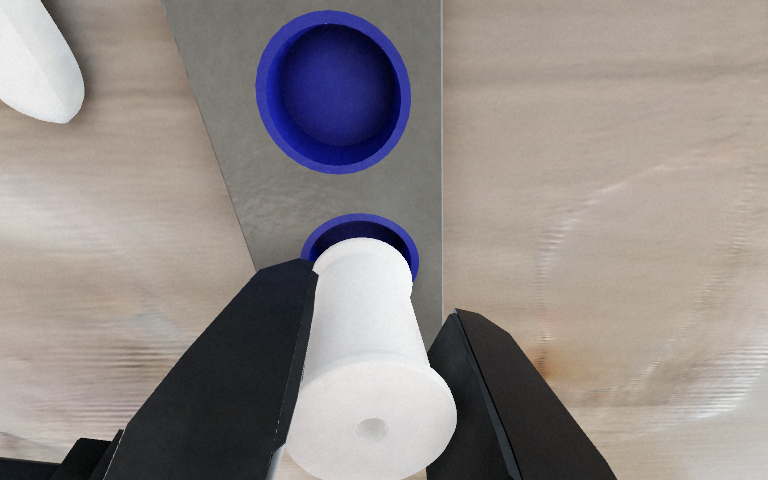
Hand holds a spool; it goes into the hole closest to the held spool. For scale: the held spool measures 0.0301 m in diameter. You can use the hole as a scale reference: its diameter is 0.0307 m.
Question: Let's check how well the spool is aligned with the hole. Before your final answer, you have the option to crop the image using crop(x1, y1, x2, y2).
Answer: crop(170, 30, 620, 480)
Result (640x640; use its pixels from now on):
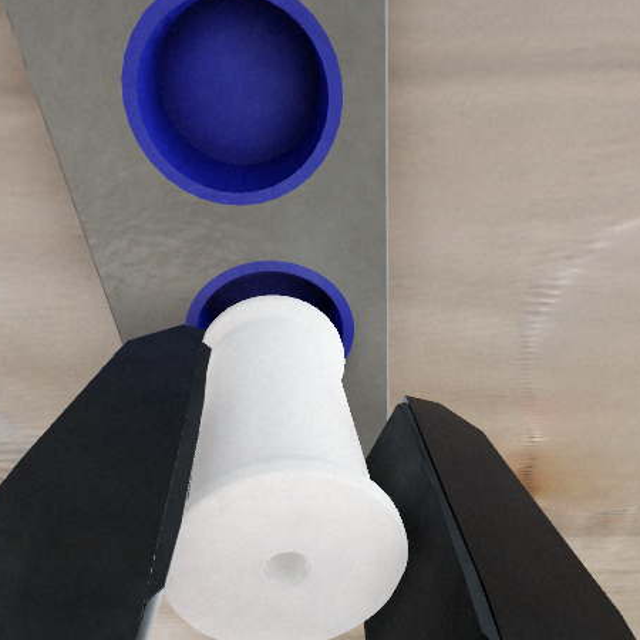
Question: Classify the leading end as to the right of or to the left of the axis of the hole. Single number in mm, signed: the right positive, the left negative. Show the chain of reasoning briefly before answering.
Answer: Leading end at [271, 360], hole at [270, 335]
Gap along the axis ≈ 3.5 mm
Pushed straight in, it lands at [271, 350]
Its miss has a component of 1.2 px to the right
Scale that way ≈ 4.72 px/mm
Offset = 1.2 / 4.72 = 0.3 mm
Final answer: 0.3
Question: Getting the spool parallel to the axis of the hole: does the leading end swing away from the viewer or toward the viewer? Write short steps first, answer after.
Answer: If it were straight, the spool would be seen about 39° from end-on
It's seen about 31° from end-on
Its tail end leans 39 - 31 = 8° toward the viewer, so its leading end points away from the viewer
Final answer: toward
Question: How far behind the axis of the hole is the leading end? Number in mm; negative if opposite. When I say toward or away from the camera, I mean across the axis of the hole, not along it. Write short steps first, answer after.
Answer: Leading end at [271, 360], hole at [270, 335]
Gap along the axis ≈ 3.5 mm
Pushed straight in, it lands at [271, 350]
Its miss has a component of 15.1 px away from the viewer
Scale that way ≈ 3.8 px/mm
Offset = 15.1 / 3.8 = 4.0 mm
Final answer: 4.0
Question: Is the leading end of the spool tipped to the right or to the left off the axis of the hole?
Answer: left
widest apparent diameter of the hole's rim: 147 px
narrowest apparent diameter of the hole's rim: 119 px
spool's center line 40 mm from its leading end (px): [282, 511]
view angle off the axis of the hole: 36 degrees
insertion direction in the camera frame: [-0.05, -0.52, 0.85]
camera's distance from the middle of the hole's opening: 10.6 cm
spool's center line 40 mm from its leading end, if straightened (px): [270, 539]
